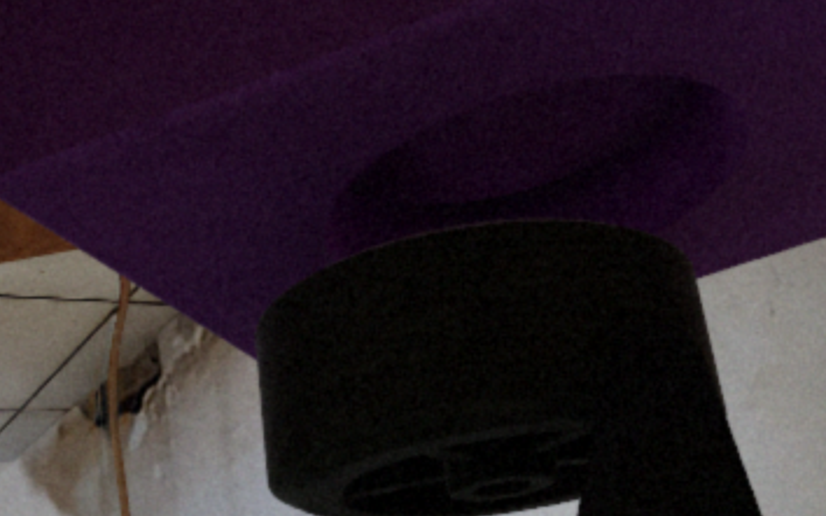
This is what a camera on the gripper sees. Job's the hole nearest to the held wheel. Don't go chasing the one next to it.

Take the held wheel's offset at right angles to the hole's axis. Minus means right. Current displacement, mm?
9 mm

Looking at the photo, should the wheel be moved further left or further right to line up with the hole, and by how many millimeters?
Further right, 9 mm

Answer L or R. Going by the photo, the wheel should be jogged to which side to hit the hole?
R

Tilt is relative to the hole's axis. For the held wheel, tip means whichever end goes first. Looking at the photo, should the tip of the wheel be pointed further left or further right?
It should be pointed further left.

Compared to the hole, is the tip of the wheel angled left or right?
Right.

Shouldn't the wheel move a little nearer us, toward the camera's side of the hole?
No

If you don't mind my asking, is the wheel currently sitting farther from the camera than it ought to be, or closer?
closer

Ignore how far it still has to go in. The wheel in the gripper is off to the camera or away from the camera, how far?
To the camera, 6 mm.
